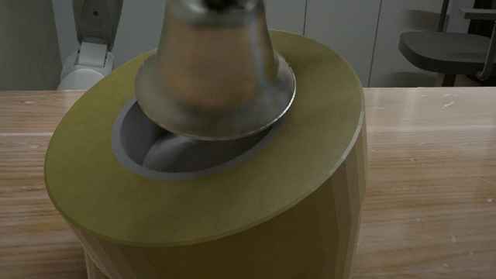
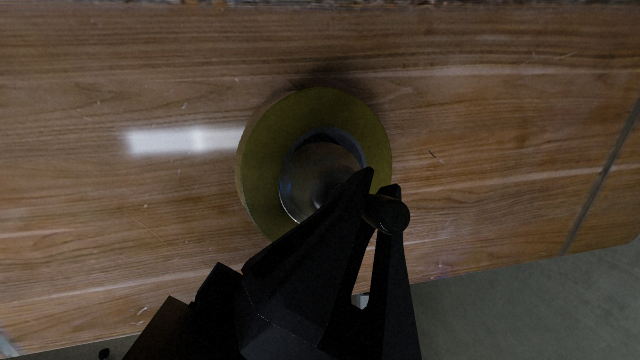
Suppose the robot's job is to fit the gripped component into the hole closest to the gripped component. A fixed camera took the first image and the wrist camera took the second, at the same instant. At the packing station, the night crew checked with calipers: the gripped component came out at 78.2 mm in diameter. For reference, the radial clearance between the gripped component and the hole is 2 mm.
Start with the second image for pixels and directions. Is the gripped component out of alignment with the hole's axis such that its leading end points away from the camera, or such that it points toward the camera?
away
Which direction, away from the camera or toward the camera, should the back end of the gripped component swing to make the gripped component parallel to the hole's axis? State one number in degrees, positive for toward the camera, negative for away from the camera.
-15.1
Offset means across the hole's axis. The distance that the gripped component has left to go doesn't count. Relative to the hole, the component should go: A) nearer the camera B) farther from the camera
B
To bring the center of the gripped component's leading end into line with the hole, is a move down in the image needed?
no
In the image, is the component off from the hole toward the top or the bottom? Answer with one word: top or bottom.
bottom
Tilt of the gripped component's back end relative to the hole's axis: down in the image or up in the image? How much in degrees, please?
up, 0.4°
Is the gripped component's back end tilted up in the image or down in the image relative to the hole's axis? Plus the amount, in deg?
up, 0.4°
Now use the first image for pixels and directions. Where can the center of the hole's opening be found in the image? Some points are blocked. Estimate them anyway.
[199, 112]
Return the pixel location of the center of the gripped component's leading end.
[216, 83]
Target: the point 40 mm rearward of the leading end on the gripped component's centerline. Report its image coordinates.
[215, 12]
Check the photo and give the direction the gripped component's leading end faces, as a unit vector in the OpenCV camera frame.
[-0.04, 0.68, 0.73]
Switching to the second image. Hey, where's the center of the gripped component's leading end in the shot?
[322, 185]
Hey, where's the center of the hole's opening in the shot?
[327, 175]
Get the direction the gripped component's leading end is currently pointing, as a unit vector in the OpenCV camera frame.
[-0.20, -0.07, 0.98]
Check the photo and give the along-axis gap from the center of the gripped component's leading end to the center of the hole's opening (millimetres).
10.2 mm
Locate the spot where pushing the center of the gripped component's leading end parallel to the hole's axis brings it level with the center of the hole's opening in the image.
[317, 183]
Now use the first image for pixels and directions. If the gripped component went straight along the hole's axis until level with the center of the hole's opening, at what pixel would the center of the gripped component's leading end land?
[221, 99]
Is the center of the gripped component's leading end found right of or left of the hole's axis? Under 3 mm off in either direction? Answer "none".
right
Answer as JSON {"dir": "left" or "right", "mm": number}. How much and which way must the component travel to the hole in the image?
{"dir": "left", "mm": 12.0}
